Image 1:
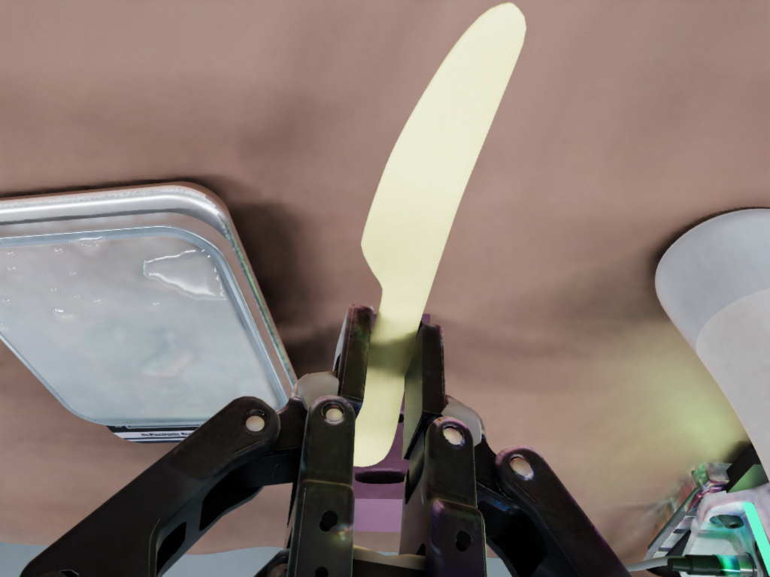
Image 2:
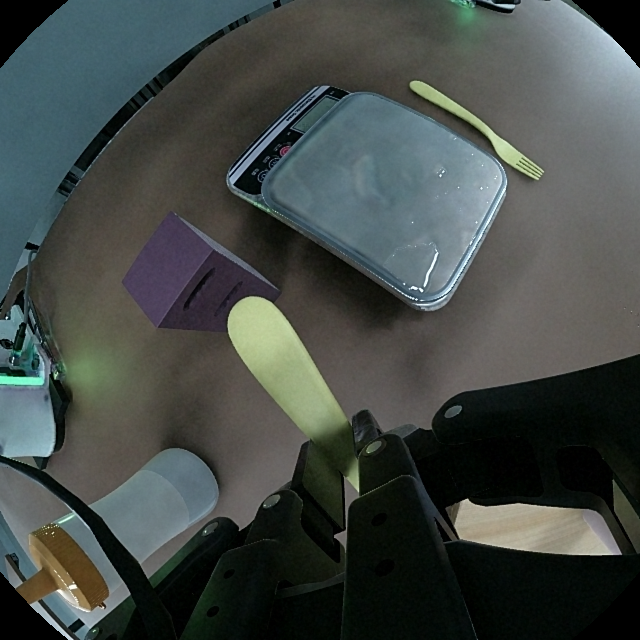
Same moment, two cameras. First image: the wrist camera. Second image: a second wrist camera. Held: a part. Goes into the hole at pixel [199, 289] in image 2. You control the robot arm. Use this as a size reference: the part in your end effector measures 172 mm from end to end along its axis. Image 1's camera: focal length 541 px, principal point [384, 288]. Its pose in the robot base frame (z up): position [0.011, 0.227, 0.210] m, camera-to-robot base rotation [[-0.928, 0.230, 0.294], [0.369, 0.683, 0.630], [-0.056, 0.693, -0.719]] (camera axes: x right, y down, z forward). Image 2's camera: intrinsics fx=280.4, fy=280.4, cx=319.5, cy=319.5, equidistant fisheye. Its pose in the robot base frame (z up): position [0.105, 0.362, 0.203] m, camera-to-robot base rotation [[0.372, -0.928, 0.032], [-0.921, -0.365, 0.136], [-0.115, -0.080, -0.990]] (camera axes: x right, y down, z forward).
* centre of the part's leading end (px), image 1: [354, 463]
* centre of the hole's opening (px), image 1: [381, 475]
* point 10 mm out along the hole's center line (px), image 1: [379, 464]
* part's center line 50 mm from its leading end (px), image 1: [380, 384]
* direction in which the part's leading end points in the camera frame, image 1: [-0.21, 0.75, 0.63]
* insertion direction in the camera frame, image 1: [0.06, 0.72, 0.69]
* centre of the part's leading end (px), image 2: [239, 301]
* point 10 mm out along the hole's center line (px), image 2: [213, 303]
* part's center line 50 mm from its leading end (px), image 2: [313, 410]
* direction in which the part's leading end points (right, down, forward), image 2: [-0.57, -0.82, 0.05]
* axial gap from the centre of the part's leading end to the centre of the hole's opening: 21.1 mm
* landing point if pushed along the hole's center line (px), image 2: [205, 270]
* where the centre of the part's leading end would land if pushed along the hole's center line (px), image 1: [359, 488]
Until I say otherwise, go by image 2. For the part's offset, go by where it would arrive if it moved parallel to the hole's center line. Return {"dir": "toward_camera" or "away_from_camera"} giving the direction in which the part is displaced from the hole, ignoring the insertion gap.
{"dir": "toward_camera"}
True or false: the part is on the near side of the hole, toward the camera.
True
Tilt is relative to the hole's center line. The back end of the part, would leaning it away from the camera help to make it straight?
No
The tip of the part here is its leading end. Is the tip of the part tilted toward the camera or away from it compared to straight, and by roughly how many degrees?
Toward the camera, 7.6°
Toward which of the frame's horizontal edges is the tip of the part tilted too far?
Toward the top edge
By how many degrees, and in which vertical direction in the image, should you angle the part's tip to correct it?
13.8° down
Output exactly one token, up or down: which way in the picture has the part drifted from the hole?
up
